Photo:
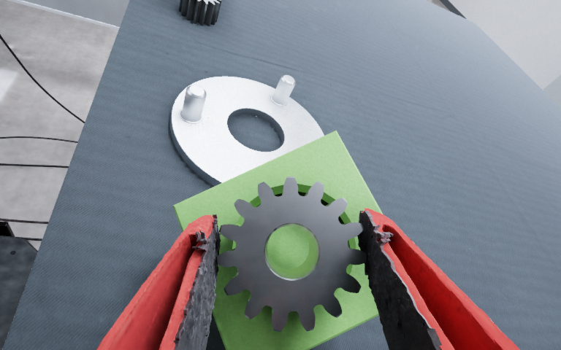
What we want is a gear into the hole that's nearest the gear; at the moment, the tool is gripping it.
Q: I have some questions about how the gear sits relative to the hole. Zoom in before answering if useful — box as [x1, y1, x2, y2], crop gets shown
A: [150, 70, 430, 350]
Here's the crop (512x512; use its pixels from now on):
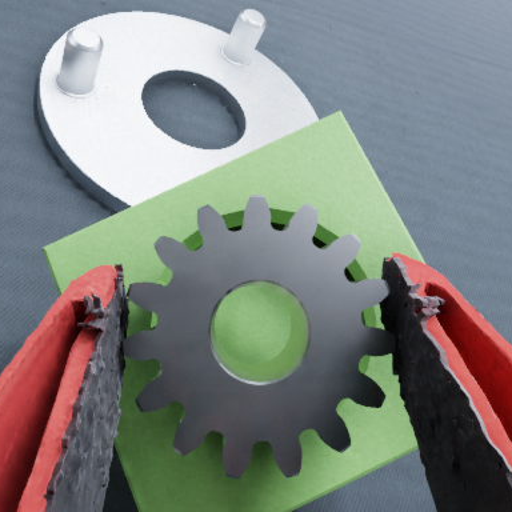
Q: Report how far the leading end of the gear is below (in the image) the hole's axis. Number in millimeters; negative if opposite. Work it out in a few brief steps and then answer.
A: Leading end at [252, 324], hole at [262, 316]
Gap along the axis ≈ 7.7 mm
Pushed straight in, it lands at [254, 325]
Its miss has a component of 8.6 px toward the bottom of the picture
Scale that way ≈ 4.89 px/mm
Offset = 8.6 / 4.89 = 1.8 mm
Answer: 1.8
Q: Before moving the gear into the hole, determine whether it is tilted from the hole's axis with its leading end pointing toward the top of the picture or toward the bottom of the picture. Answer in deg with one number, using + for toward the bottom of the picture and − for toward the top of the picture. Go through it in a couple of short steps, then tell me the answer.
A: Leading end at [252, 324]
20 mm back along its center line: [257, 329]
If it were straight, that would be at [247, 320]
The difference has a component of 8.7 px toward the bottom of the picture
At about 6.33 px/mm, that's 8.7 / 6.33 = 1.4 mm
Its tail end leans asin(1.4 / 20) = 4° that way, so its leading end points toward the top of the picture
Answer: -4
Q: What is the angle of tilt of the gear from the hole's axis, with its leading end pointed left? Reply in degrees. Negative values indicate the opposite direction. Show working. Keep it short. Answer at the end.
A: Leading end at [252, 324]
20 mm back along its center line: [257, 329]
If it were straight, that would be at [247, 320]
The difference has a component of 10.4 px right
At about 6.17 px/mm, that's 10.4 / 6.17 = 1.7 mm
Its tail end leans asin(1.7 / 20) = 5° that way, so its leading end points left
Answer: 5
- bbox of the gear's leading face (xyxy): [144, 217, 359, 437]
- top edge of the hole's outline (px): [261, 206]
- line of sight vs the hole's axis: 3°
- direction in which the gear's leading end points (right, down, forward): [-0.02, 0.19, 0.98]
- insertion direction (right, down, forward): [0.07, 0.25, 0.97]
